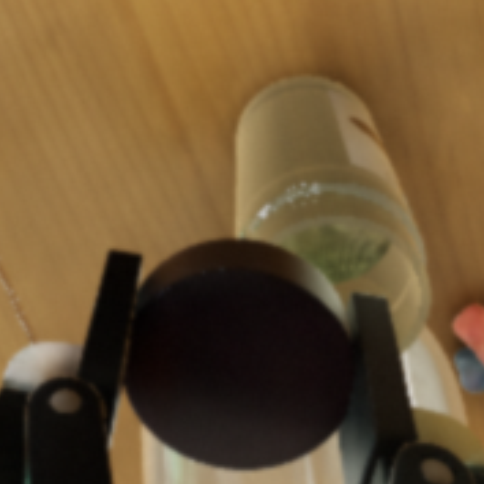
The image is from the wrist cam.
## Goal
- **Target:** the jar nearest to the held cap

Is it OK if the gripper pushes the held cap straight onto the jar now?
No. Move the held cap 20.5 mm right. Then push it straight on.
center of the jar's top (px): (335, 298)
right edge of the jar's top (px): (431, 294)
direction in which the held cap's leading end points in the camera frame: [0.10, -0.27, 0.96]
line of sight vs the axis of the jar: 34°

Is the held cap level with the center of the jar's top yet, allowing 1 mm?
no
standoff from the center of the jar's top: 9.7 mm
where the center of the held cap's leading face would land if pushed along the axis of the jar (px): (237, 307)
